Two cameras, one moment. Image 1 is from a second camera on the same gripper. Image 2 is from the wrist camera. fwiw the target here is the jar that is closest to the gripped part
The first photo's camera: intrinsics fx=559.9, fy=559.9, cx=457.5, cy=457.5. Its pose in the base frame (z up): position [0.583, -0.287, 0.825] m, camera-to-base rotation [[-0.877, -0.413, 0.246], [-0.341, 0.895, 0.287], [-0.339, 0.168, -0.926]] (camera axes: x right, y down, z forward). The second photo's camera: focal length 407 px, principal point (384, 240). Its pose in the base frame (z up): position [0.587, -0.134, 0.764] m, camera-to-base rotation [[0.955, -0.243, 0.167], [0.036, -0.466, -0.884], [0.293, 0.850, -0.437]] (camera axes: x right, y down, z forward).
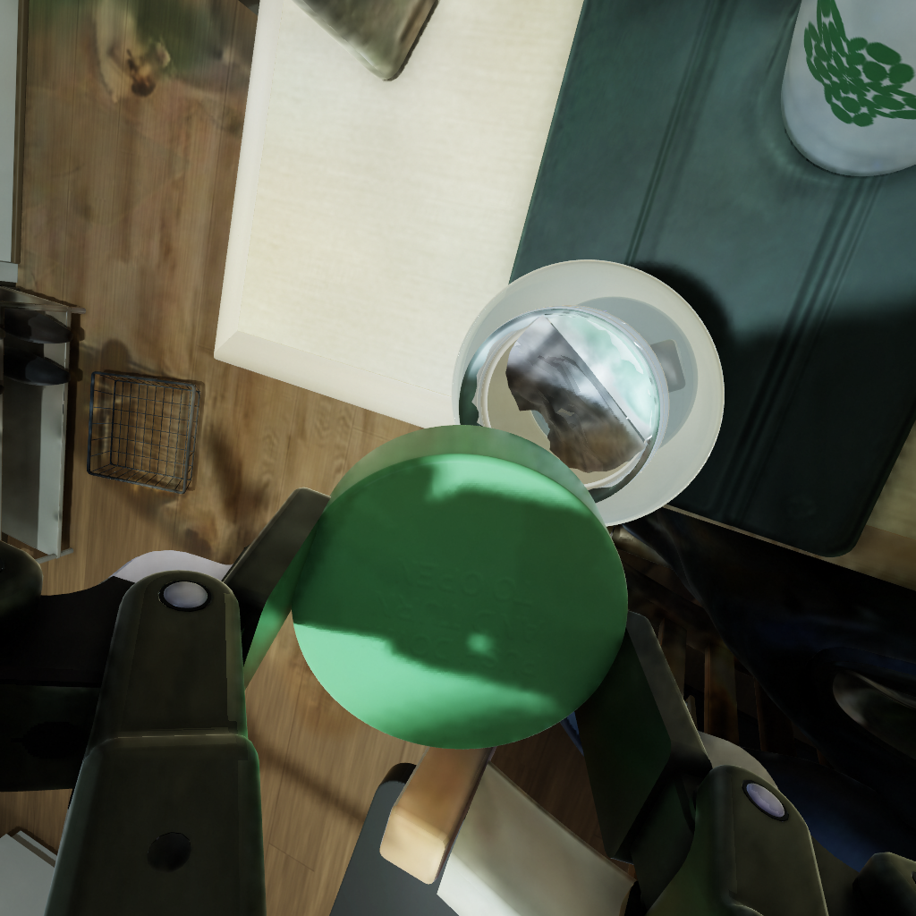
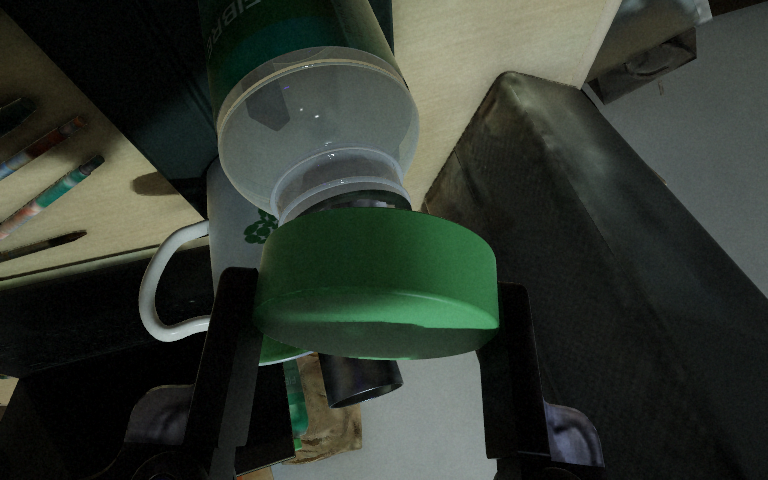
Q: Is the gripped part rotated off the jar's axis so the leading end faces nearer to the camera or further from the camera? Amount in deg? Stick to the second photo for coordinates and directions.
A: 3 deg further

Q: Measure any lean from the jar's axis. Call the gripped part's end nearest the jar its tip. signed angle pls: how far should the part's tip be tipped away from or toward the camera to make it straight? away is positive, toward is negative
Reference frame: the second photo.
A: -3°

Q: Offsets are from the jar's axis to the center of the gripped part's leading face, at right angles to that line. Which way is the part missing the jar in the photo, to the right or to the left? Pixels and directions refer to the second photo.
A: It's missing it to the right.

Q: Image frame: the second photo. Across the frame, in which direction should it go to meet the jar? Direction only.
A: left

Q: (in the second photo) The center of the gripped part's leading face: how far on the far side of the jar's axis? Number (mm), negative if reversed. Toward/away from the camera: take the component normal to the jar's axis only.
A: -31.8

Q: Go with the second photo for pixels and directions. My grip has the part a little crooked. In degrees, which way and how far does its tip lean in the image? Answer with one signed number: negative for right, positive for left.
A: -20°

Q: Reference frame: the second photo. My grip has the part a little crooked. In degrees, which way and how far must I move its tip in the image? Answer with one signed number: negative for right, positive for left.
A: 20°
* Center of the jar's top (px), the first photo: (553, 412)
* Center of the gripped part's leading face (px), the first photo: (460, 566)
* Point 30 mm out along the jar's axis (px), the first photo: (524, 426)
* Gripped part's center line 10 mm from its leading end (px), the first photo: (459, 592)
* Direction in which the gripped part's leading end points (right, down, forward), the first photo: [0.02, -0.30, 0.95]
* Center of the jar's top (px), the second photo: (350, 232)
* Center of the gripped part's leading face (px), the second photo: (379, 267)
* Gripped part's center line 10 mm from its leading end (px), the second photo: (377, 302)
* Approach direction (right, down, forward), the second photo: [-0.29, -0.85, 0.44]
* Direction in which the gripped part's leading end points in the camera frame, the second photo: [0.05, -0.88, 0.47]
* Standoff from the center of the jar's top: 29.9 mm
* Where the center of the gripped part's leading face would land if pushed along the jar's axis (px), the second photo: (350, 179)
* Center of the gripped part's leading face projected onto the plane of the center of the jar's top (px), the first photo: (499, 525)

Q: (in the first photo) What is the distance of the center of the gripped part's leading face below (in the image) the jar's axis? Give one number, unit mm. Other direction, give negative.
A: 29.6

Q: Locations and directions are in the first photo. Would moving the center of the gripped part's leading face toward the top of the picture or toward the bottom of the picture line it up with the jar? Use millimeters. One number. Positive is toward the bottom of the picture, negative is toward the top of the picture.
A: -29.6

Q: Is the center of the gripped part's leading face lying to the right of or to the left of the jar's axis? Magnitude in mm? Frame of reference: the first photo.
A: 12.9 mm left

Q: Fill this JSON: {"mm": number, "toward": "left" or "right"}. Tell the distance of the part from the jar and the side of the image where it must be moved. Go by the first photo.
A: {"mm": 12.9, "toward": "right"}
